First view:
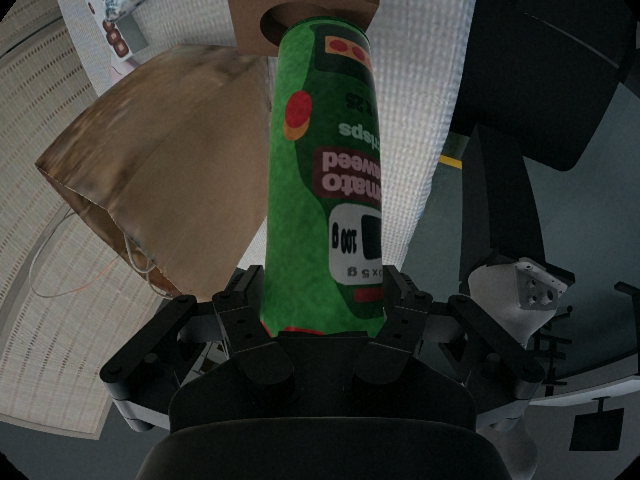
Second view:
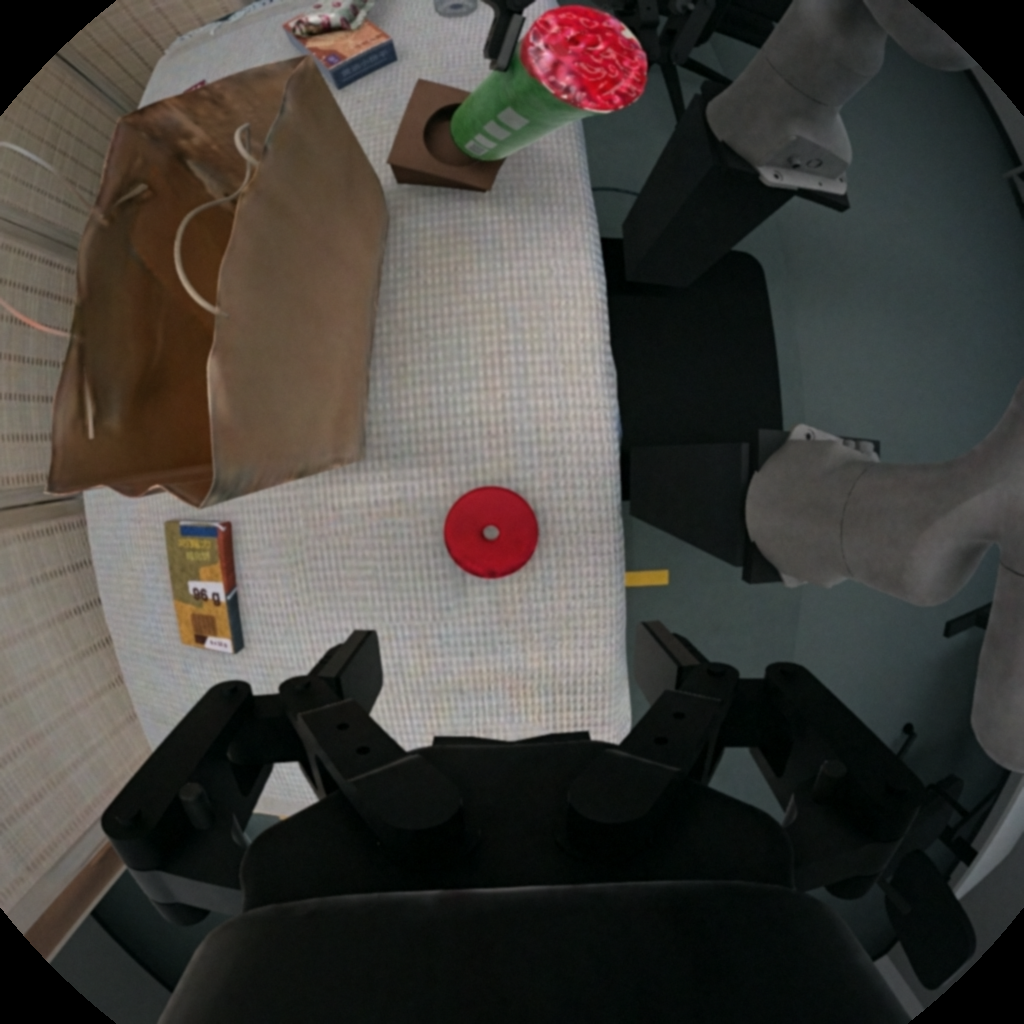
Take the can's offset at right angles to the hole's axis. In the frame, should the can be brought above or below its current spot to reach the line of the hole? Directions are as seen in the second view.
Below

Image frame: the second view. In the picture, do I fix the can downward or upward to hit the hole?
Fix it downward in the picture.

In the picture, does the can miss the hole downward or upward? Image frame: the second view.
It misses upward in the picture.

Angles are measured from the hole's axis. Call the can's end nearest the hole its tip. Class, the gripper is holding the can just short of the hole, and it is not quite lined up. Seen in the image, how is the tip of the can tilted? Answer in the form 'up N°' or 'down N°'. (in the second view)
down 7°

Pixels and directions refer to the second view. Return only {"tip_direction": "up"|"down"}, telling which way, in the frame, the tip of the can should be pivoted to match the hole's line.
{"tip_direction": "up"}

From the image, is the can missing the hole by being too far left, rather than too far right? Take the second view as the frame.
No

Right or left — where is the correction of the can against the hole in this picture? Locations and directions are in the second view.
Left

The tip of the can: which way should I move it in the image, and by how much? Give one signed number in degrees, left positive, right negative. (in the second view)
-8°

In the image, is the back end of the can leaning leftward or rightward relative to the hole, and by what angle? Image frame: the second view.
Rightward, 8°
